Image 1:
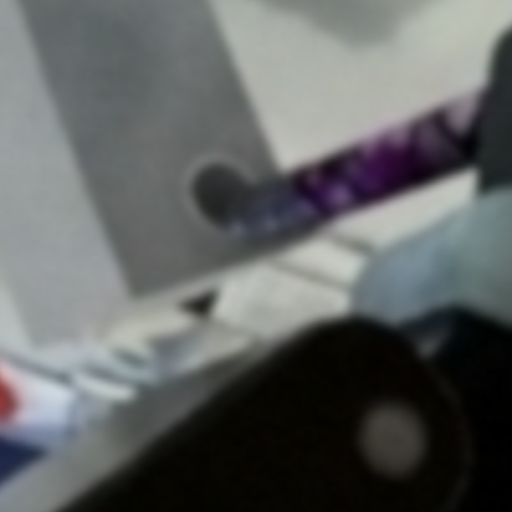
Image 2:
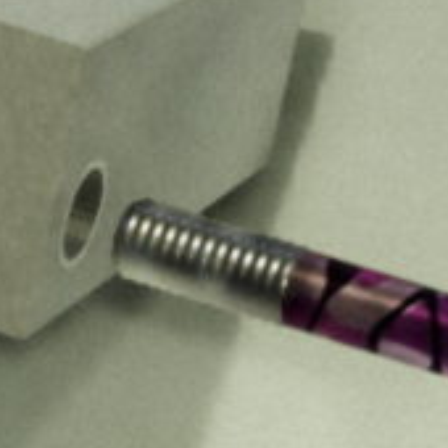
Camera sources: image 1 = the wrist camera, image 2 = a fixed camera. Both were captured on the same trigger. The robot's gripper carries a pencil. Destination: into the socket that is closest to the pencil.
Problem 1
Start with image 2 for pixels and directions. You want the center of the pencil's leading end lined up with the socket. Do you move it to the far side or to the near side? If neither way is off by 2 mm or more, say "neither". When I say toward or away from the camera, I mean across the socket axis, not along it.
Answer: far side
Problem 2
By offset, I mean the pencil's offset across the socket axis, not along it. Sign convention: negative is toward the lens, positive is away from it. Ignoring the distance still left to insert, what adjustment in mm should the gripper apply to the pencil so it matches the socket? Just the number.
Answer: 5.0
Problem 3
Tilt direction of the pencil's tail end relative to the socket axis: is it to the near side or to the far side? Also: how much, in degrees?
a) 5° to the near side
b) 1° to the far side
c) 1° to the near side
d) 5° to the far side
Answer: a
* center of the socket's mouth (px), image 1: (223, 195)
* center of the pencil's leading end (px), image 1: (252, 218)
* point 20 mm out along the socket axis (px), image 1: (290, 154)
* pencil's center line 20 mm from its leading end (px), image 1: (325, 190)
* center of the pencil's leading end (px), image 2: (127, 235)
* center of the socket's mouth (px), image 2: (83, 214)
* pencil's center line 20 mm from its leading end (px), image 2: (310, 292)
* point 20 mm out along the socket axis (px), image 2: (265, 272)
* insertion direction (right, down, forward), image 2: [-0.91, -0.28, 0.31]
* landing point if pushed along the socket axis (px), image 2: (67, 216)
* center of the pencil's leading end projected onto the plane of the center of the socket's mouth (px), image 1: (231, 229)
